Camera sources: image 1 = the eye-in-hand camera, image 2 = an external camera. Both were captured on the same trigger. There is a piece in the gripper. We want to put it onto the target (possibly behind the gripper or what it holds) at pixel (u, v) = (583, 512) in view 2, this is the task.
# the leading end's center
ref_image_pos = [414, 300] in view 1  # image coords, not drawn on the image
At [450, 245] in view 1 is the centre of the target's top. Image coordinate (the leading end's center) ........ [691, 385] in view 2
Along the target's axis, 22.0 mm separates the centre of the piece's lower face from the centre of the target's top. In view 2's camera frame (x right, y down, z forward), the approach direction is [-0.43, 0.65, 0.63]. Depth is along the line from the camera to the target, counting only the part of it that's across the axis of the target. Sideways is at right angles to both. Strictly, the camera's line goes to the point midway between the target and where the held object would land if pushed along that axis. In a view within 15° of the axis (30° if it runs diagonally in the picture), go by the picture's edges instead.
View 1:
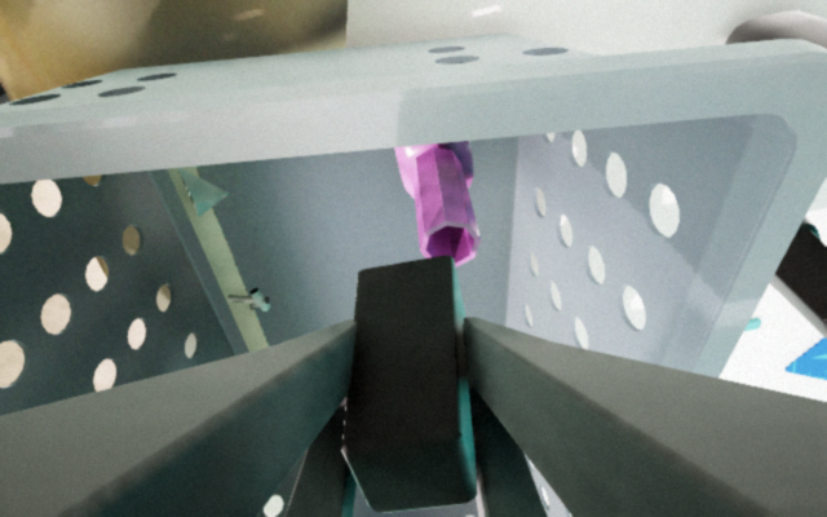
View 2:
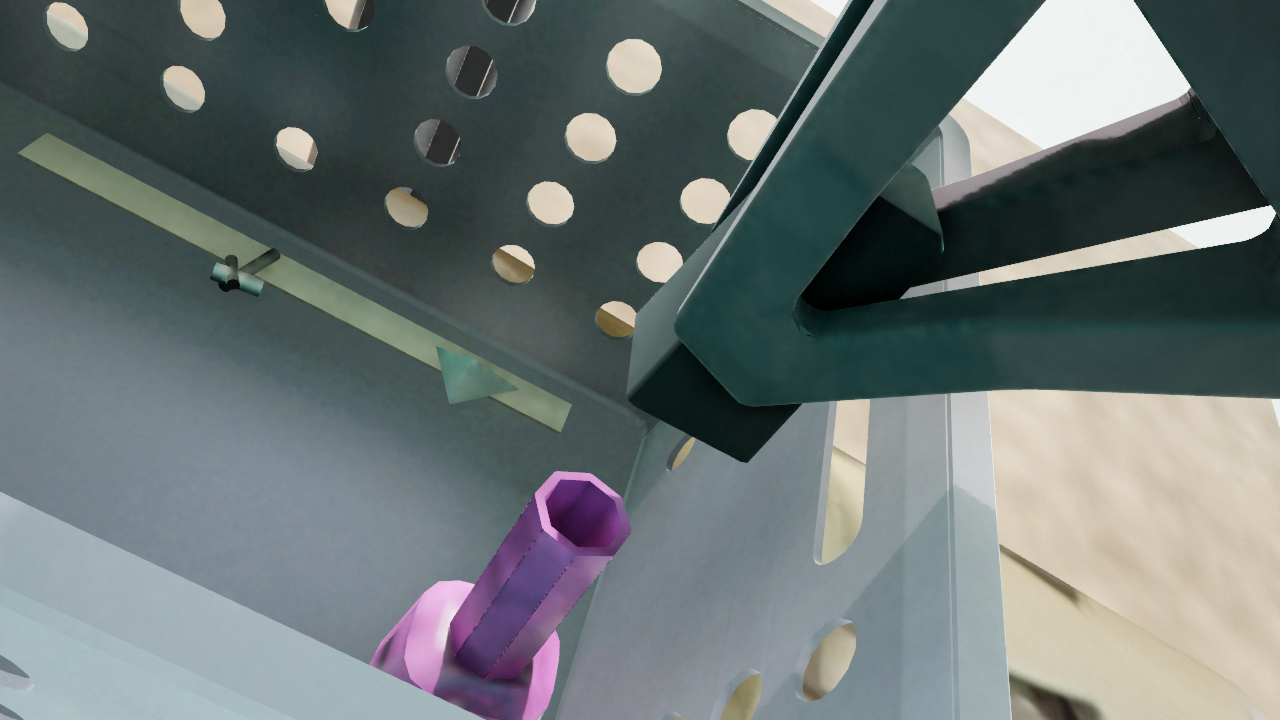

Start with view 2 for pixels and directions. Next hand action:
Swing the piece's tail end 6 degrees left and 4 degrees towards the camera, pivoting on its leading end. Shift the piece 1.6 mm left and 10.4 mm towards the camera. Then push it straight on.
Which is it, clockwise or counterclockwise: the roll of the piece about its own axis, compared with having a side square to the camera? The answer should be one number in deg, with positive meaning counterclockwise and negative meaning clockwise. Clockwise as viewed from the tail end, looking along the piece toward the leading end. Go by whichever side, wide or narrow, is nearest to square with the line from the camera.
25
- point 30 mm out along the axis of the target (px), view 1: [466, 338]
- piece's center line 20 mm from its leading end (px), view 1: [413, 373]
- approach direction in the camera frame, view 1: [-0.05, -0.64, 0.77]
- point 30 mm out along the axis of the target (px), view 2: [680, 379]
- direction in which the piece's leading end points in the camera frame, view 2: [-0.54, 0.62, 0.57]
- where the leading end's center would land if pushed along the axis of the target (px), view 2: [623, 477]
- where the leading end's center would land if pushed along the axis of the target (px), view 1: [409, 236]
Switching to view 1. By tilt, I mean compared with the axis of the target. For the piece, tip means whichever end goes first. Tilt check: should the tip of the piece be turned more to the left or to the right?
left
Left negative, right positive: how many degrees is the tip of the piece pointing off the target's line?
3°
